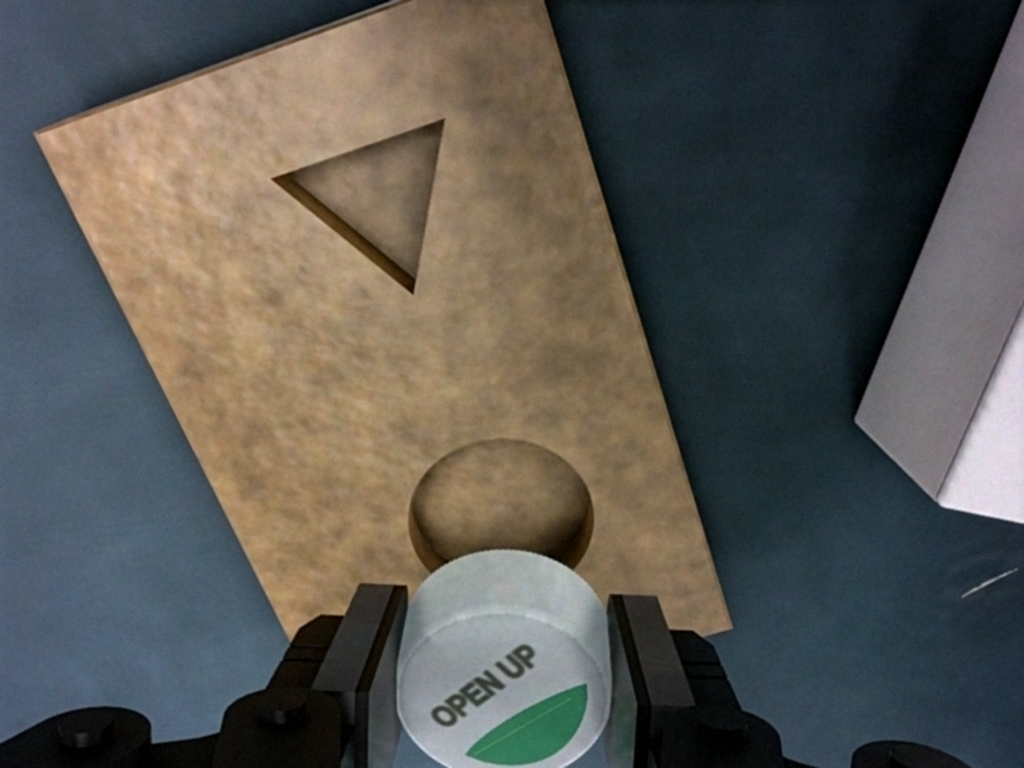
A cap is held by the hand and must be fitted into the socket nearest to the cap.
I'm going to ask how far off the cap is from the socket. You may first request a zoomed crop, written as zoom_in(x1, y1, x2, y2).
zoom_in(100, 248, 620, 768)
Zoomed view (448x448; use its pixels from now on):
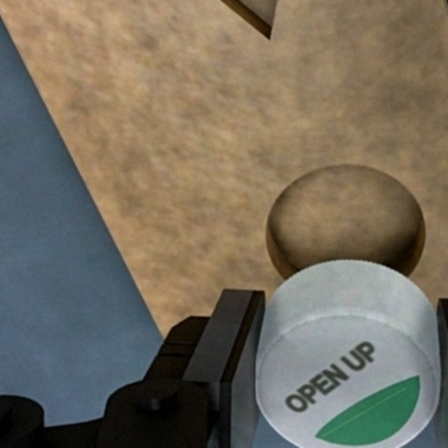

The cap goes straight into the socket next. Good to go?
Not yet. Swing the cap's back end 4° right, pivoting on its leading end. Then push it straight in.
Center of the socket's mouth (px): [345, 236]
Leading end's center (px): [350, 335]
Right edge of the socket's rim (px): [425, 233]
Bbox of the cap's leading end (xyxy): [261, 259, 439, 405]
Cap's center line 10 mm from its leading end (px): [347, 373]
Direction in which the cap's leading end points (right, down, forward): [0.04, -0.40, 0.92]

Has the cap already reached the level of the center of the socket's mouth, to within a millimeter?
No
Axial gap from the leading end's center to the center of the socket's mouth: 33 mm
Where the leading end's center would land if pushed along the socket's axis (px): [346, 238]
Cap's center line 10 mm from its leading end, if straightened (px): [351, 372]
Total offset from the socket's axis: 1 mm
